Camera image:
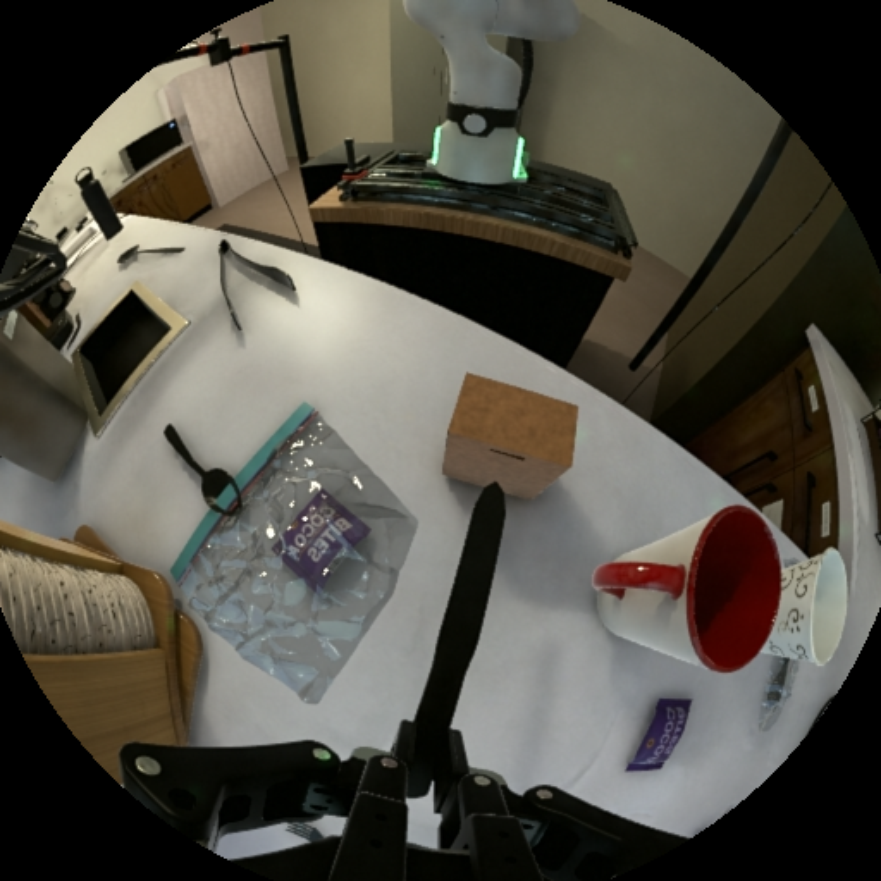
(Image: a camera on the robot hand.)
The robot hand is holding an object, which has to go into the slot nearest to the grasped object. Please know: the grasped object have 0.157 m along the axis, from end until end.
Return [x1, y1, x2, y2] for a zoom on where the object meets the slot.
[380, 390, 600, 610]
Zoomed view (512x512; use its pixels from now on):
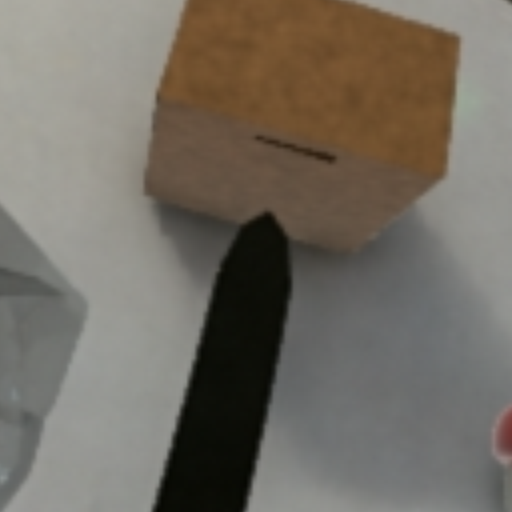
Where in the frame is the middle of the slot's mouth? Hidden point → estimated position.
[294, 149]
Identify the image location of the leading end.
[269, 210]
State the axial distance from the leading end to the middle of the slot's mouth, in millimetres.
18.3 mm
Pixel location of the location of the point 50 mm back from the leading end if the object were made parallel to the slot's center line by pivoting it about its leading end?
[207, 443]
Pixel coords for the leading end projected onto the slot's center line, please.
[277, 223]
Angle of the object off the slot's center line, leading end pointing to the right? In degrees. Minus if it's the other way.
-2
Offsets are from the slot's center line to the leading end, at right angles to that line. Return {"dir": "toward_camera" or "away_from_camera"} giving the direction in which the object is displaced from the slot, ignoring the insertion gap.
{"dir": "toward_camera"}
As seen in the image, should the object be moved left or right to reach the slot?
Right
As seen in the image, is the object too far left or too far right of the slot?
Too far left
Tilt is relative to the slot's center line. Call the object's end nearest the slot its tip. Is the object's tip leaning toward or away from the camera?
It's leaning away from the camera.
